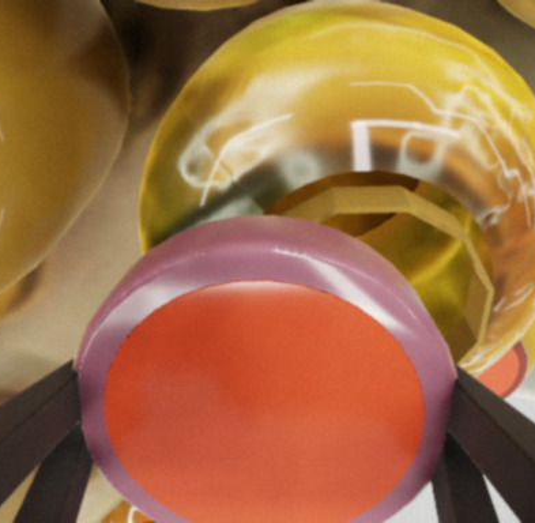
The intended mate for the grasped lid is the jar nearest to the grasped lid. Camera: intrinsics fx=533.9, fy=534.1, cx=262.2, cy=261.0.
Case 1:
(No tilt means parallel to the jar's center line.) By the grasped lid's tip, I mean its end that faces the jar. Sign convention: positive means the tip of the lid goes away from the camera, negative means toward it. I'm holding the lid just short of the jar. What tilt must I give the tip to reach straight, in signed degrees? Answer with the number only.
-7
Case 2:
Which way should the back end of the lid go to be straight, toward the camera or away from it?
Away from the camera, by 7°.
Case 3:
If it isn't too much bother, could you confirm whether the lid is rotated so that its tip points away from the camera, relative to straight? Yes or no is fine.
Yes
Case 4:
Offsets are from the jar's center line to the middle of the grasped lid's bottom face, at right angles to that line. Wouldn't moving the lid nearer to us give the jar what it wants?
No
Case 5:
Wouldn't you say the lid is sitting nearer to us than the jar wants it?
Yes
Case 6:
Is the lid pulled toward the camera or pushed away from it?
pulled
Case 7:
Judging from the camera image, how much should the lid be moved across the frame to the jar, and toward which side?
23.8 mm toward the right
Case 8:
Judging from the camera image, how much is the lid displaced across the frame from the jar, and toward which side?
23.8 mm toward the left
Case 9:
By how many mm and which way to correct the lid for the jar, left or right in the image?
23.8 mm right
